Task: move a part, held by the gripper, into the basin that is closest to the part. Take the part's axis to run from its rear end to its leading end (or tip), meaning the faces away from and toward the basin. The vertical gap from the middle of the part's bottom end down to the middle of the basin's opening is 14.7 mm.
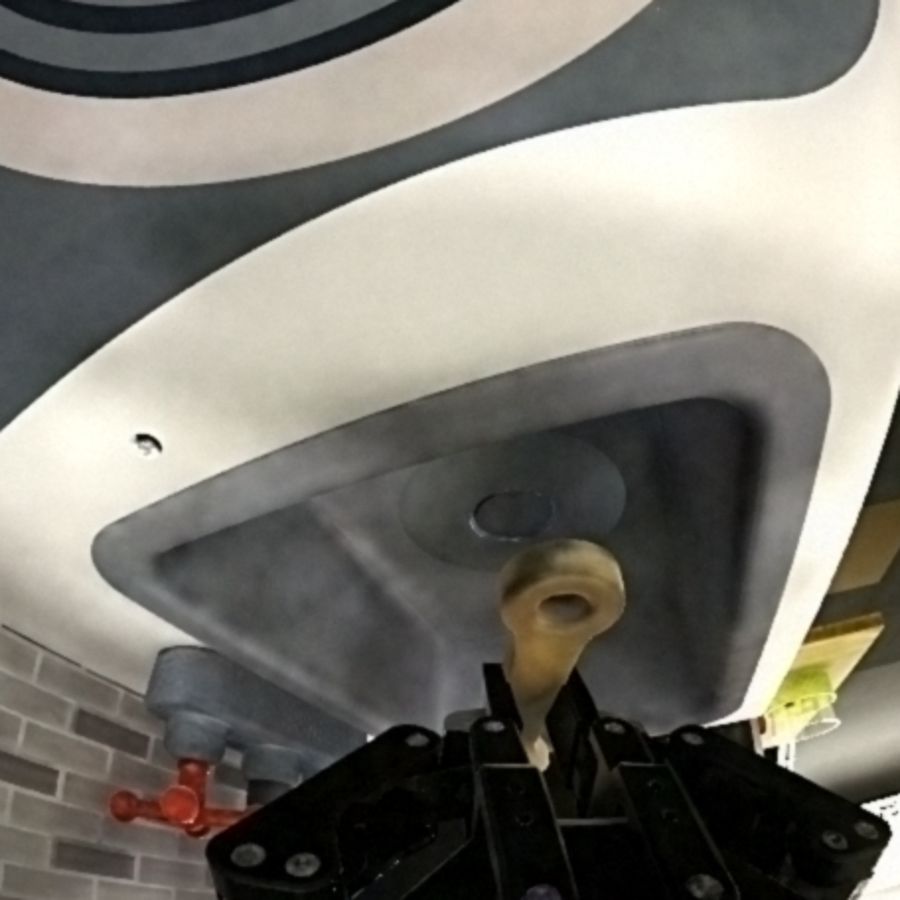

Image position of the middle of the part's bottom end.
[524, 700]
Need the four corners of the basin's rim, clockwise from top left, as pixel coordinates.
[123, 566], [773, 382], [713, 717], [438, 756]
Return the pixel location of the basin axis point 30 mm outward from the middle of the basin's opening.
[527, 751]
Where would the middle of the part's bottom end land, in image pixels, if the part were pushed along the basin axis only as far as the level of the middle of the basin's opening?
[521, 660]
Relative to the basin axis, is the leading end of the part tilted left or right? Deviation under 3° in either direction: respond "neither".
neither
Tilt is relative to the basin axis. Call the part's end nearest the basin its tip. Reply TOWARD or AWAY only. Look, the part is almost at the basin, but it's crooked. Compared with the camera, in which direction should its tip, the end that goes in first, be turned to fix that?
TOWARD
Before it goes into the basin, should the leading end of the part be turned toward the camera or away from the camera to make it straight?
toward
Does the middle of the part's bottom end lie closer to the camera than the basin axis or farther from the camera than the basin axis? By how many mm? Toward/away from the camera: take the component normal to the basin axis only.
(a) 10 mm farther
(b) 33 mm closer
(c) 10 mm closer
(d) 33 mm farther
c
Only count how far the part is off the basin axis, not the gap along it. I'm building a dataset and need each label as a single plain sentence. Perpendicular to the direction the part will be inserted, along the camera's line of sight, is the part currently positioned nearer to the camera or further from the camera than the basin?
It is positioned nearer to the camera.
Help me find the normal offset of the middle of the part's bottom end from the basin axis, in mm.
10
